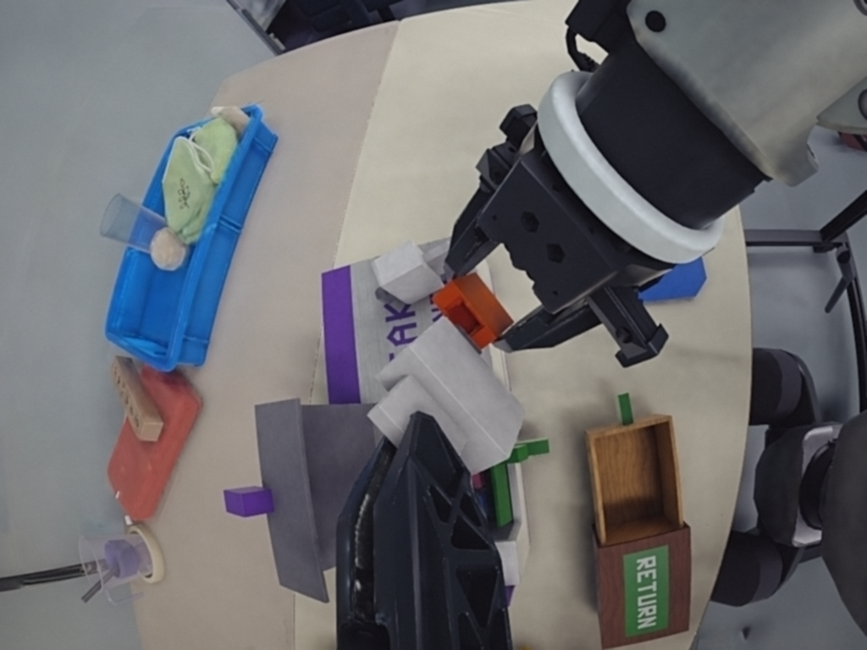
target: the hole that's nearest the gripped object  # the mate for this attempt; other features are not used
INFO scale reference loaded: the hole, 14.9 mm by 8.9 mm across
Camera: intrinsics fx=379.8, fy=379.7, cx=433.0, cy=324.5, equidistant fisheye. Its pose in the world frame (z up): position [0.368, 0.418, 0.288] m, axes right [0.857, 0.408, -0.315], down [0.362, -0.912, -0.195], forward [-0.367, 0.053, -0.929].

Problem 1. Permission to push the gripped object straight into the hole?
Not yet. Tilt the gripped object's back end 5.1° left and 4.1° up in the image, pivoting on its leading end. Shift the gripped object 11 mm left and 2 mm up in the image. Then push it straight in.

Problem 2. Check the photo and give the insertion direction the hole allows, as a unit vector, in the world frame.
[0.00, 0.49, -0.87]

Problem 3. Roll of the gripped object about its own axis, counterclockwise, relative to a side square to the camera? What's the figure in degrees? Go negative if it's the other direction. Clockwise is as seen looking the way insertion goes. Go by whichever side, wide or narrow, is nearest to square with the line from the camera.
-11.3

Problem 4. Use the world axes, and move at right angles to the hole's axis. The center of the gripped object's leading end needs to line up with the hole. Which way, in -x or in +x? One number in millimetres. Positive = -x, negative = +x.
11

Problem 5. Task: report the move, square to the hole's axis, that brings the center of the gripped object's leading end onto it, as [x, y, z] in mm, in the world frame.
[-10.8, -0.7, -0.4]

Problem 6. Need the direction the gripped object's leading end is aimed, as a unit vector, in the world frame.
[-0.10, 0.53, -0.84]

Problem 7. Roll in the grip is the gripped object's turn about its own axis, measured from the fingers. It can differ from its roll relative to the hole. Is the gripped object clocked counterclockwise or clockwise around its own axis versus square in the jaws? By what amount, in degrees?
Clockwise, 0.3°
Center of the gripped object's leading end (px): (465, 340)
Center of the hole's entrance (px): (463, 317)
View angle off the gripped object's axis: 30.4°
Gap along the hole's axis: 22 mm
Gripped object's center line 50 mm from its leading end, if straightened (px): (391, 397)
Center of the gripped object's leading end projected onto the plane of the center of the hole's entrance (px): (485, 325)
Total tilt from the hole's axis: 6.6°
